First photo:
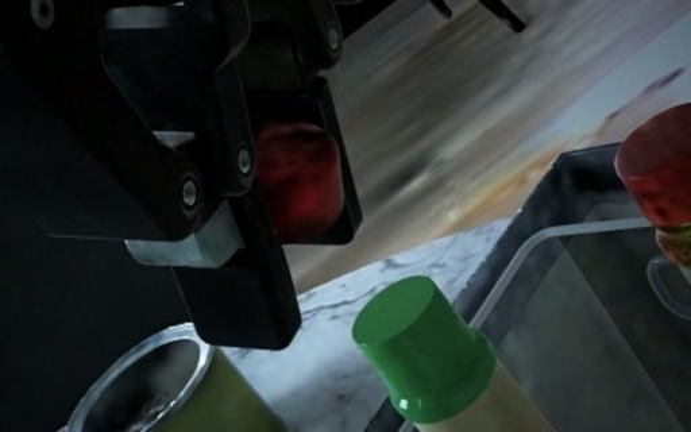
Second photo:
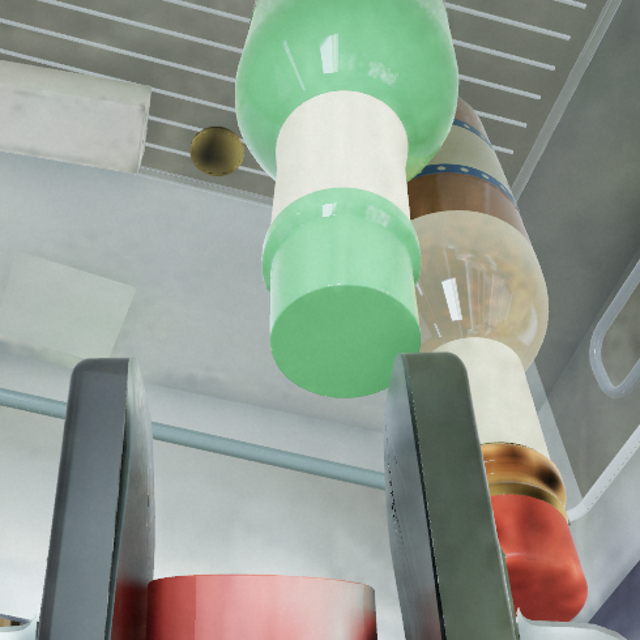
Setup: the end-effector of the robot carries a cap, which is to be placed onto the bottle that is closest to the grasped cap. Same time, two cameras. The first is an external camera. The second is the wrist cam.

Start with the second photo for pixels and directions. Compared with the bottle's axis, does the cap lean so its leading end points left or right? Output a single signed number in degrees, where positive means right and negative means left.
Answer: 0.0
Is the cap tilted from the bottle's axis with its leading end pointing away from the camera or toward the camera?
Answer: toward
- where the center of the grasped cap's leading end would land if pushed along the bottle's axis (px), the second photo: [269, 355]
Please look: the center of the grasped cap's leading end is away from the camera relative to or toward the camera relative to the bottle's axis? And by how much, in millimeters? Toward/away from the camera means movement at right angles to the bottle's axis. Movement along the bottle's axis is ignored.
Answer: away, 2.0 mm
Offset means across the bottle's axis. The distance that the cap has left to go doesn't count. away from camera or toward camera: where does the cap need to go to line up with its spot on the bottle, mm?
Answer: toward camera, 2.0 mm
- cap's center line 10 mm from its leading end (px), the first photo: [275, 166]
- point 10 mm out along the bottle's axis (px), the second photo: [348, 394]
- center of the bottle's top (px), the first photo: [392, 309]
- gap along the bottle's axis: 37.7 mm
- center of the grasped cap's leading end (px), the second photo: [260, 586]
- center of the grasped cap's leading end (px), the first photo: [282, 206]
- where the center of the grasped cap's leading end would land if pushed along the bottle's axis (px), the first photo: [385, 340]
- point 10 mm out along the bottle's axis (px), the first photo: [367, 275]
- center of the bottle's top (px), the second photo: [344, 344]
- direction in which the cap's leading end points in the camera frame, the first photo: [0.11, 0.78, 0.61]
